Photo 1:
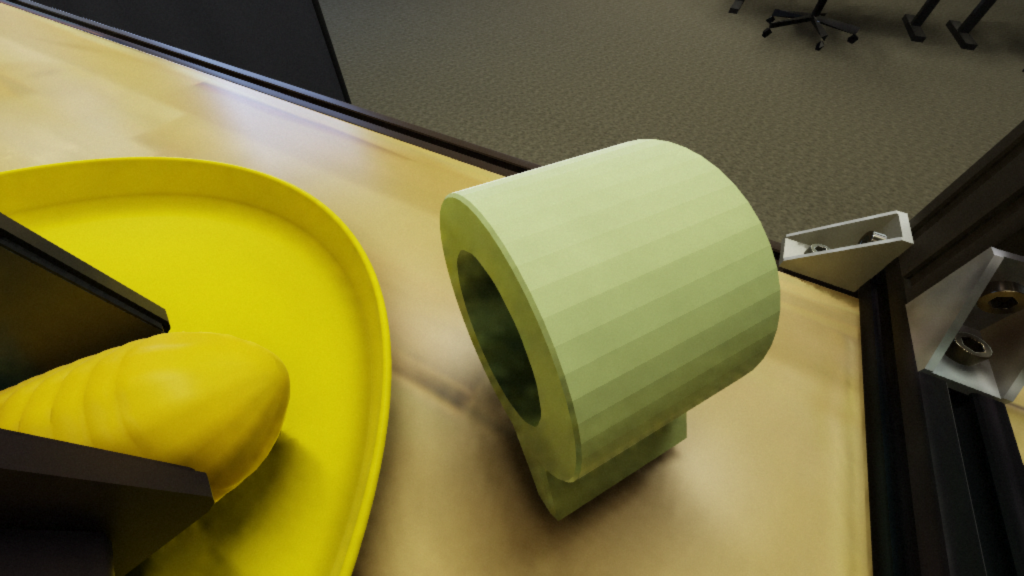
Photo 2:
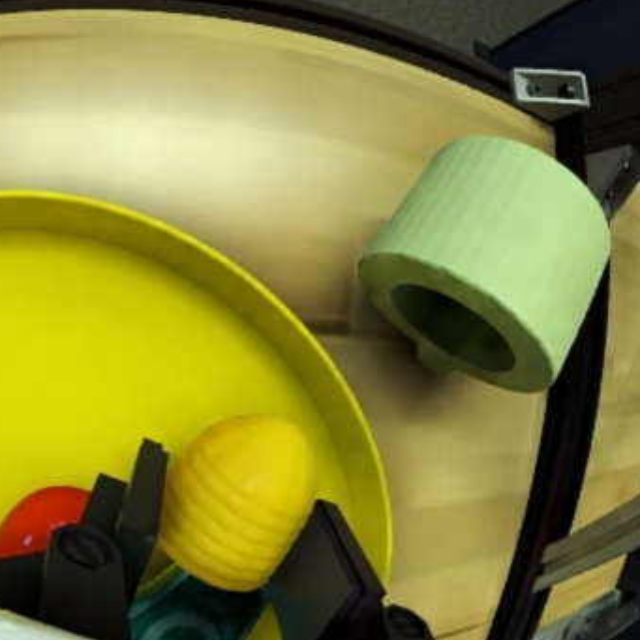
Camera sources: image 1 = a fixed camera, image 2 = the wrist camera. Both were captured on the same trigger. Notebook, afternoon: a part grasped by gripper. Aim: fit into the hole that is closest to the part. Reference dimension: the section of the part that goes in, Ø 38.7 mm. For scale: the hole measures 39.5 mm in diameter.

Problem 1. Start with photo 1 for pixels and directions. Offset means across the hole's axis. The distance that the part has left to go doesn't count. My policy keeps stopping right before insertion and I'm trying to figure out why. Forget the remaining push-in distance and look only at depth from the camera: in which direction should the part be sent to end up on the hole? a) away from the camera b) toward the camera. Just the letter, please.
b
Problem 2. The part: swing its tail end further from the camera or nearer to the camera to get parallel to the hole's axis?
nearer
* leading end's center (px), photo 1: (280,366)
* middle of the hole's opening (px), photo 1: (493,337)
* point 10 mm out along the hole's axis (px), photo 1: (449,357)
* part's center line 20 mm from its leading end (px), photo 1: (188,415)
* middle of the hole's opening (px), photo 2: (451,330)
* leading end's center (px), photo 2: (293,422)
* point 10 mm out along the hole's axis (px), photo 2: (433,360)
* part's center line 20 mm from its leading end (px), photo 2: (249,481)
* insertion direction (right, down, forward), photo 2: [0.57, -0.82, 0.06]
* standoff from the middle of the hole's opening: 44 mm
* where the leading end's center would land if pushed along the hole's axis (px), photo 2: (387,285)
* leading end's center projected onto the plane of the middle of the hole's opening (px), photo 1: (461,296)
